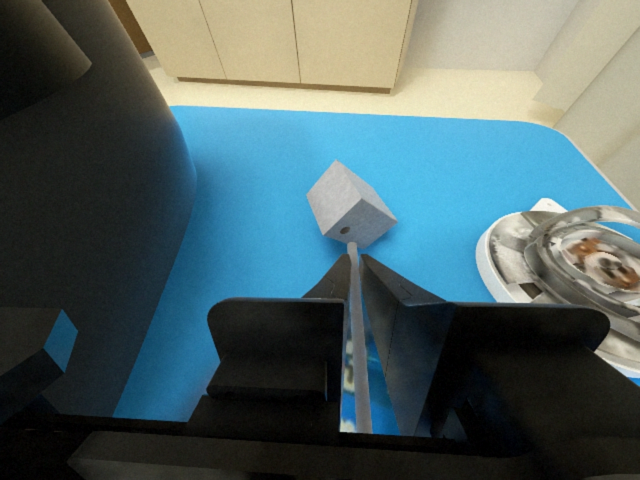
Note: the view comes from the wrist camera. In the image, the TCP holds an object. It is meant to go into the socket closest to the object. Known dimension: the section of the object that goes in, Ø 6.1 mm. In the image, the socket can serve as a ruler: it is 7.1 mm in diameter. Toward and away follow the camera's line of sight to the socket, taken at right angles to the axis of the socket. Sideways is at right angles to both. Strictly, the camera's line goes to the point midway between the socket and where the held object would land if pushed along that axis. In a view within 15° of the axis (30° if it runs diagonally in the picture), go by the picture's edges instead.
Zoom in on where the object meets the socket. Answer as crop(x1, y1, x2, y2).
crop(290, 210, 390, 310)
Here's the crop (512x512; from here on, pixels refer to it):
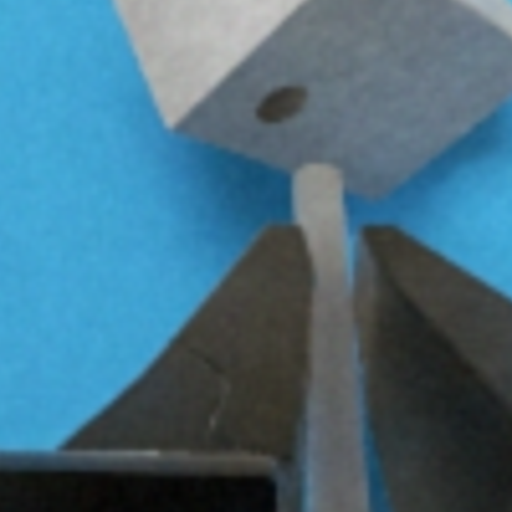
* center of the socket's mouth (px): (282, 104)
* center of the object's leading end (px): (316, 174)
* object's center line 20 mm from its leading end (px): (327, 322)
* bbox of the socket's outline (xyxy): [256, 84, 308, 123]
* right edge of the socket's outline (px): (308, 91)
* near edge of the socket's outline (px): (275, 90)
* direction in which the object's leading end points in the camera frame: [0.03, -0.82, 0.57]
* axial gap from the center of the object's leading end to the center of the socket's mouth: 8.9 mm
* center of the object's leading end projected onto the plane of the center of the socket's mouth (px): (289, 121)
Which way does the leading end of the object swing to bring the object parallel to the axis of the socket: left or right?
left
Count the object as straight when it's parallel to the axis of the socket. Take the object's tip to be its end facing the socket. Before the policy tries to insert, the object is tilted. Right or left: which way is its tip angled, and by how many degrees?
Right, 19 degrees
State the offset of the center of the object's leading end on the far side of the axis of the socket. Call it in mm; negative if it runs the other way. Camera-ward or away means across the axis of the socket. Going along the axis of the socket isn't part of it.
4.2
